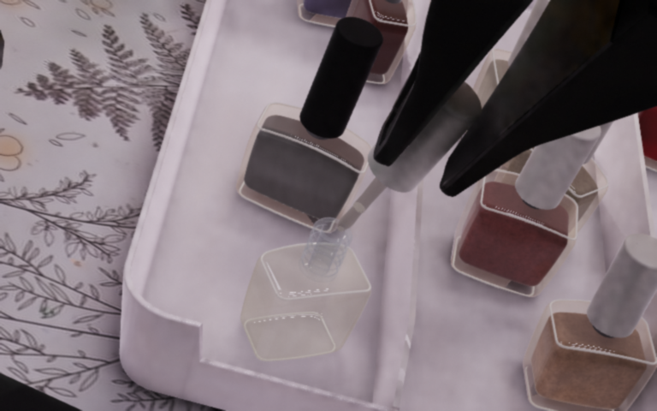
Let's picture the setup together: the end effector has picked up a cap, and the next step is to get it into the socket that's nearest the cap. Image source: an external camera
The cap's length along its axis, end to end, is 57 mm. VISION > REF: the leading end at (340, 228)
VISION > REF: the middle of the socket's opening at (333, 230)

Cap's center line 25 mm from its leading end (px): (388, 174)
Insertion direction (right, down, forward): [-0.28, 0.70, 0.65]
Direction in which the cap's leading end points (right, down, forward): [-0.50, 0.59, 0.64]
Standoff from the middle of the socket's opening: 1.7 mm
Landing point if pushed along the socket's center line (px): (338, 233)
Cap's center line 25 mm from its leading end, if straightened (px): (368, 163)
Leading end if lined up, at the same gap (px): (335, 226)

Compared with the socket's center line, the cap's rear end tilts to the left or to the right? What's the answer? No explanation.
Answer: Right
